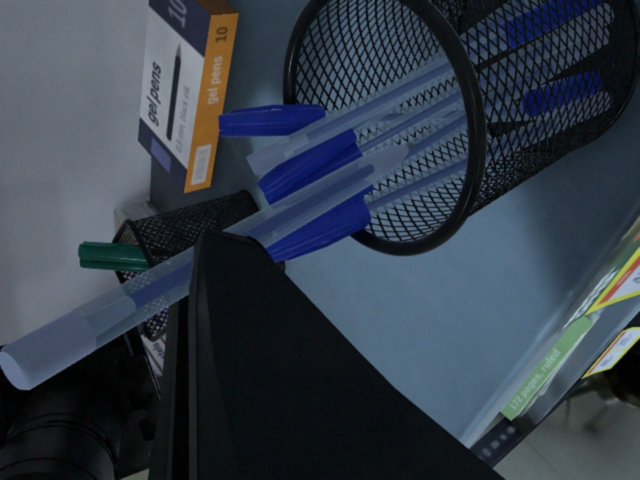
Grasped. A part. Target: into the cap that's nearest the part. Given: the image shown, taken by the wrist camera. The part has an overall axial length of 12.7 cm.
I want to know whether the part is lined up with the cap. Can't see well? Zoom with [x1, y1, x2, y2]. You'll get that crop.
[380, 0, 640, 260]
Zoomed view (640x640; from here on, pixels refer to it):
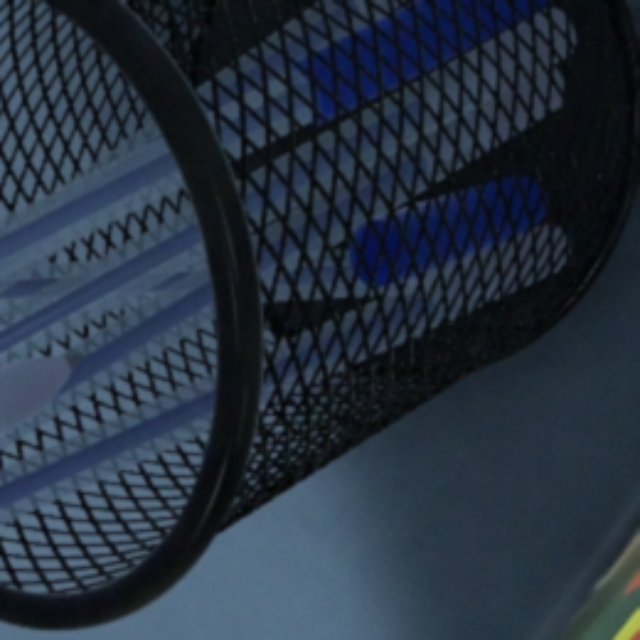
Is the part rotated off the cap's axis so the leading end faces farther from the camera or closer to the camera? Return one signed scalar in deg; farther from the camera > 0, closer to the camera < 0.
15
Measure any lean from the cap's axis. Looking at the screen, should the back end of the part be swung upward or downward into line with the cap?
upward
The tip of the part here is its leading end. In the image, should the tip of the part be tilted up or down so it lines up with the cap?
down
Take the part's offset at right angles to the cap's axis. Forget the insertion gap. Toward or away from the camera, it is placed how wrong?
Too far away from the camera
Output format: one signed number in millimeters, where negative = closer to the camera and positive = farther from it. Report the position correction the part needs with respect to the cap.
-0.6
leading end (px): [82, 355]
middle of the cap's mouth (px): [376, 253]
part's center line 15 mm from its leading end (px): [20, 390]
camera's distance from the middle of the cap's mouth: 23.5 cm
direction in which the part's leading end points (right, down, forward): [0.57, -0.37, 0.73]
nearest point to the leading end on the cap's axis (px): [87, 357]
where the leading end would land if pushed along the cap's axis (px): [372, 252]
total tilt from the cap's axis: 16 degrees
